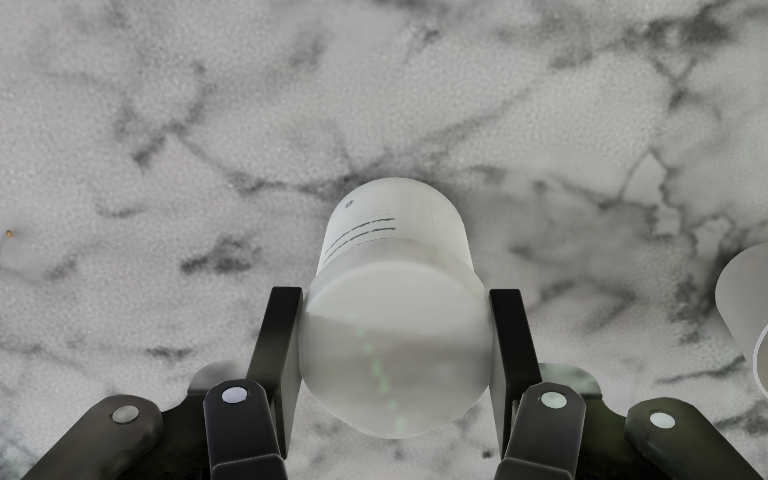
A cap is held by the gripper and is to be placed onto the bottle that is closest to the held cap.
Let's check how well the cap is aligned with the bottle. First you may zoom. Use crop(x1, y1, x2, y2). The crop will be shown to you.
crop(190, 40, 630, 480)
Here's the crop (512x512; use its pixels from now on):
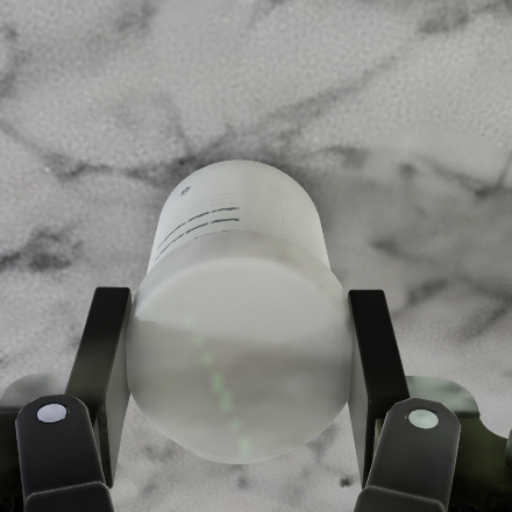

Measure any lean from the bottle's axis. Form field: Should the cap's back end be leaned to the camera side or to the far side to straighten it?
The back end should be leaned 1.5° to the camera side.

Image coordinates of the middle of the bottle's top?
(237, 389)

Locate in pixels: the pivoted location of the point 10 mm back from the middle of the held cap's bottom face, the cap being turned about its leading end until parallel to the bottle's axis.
(240, 354)

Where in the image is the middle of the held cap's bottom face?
(240, 331)

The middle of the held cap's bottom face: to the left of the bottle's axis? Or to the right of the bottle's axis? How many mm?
Right, 0.5 mm

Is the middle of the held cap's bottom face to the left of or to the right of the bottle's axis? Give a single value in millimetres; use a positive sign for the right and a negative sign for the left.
0.5

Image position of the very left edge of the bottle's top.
(147, 387)

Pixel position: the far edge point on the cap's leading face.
(238, 424)

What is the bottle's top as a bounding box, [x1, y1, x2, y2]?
[148, 310, 326, 463]

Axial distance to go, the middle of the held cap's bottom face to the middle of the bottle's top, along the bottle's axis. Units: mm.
8.3 mm

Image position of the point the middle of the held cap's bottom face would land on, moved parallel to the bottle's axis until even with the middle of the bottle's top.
(241, 313)

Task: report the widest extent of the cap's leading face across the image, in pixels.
223 px

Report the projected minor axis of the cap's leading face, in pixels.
194 px

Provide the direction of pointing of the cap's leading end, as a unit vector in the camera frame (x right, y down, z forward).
[0.03, -0.39, 0.92]

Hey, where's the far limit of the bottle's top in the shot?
(235, 464)

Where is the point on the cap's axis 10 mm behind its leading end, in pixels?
(240, 355)

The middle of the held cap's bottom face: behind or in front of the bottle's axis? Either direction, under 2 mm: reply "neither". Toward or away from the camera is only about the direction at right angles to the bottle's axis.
In front

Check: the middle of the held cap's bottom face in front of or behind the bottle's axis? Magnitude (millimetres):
In front, 19.3 mm
